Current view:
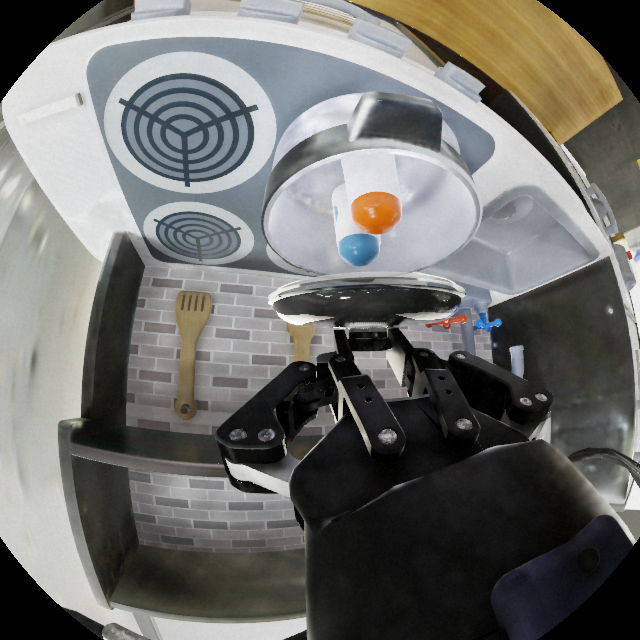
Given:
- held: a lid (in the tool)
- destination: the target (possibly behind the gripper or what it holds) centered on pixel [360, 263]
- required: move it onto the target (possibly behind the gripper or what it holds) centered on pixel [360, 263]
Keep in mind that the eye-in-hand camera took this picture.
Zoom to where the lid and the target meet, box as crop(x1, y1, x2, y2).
crop(220, 140, 460, 380)
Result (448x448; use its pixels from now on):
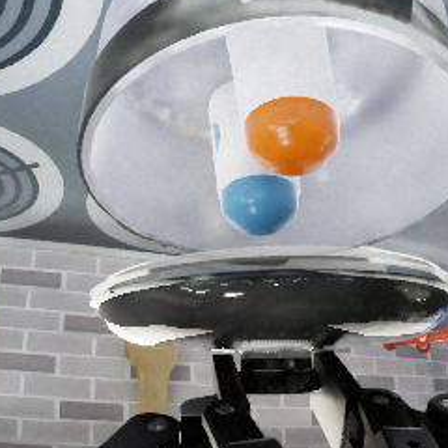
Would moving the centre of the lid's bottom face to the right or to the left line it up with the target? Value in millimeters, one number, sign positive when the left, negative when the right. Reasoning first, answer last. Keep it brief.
Leading end at (273, 288), target at (261, 229)
Gap along the axis ≈ 21.4 mm
Pushed straight on, it lands at (269, 231)
Its miss has a component of 8.1 px to the right
Scale that way ≈ 2.84 px/mm
Offset = 8.1 / 2.84 = 2.9 mm
Answer: 2.9
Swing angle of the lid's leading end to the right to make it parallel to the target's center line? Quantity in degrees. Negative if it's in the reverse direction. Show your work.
Leading end at (273, 288)
30 mm back along its center line: (276, 377)
If it were straight, that would be at (278, 376)
The difference has a component of 2.4 px to the left
At about 3.06 px/mm, that's 2.4 / 3.06 = 0.8 mm
Its back end leans asin(0.8 / 30) = 2° that way, so its leading end points to the right
Answer: -2
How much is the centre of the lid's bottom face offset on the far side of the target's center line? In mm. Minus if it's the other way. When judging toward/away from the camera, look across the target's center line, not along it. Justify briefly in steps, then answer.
Leading end at (273, 288), target at (261, 229)
Gap along the axis ≈ 21.4 mm
Pushed straight on, it lands at (269, 231)
Its miss has a component of 2.4 px further from the camera
Scale that way ≈ 1.3 px/mm
Offset = 2.4 / 1.3 = 1.8 mm
Answer: 1.8
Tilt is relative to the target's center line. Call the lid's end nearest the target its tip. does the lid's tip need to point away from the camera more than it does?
yes
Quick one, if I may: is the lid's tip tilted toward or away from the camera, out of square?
Toward
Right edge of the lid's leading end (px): (435, 284)
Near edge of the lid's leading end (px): (271, 246)
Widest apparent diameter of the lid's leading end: 340 px
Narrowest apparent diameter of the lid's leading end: 63 px
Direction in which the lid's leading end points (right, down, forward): [-0.01, -1.00, 0.08]
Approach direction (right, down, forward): [0.00, -0.96, 0.27]
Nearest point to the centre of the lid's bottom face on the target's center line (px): (265, 286)
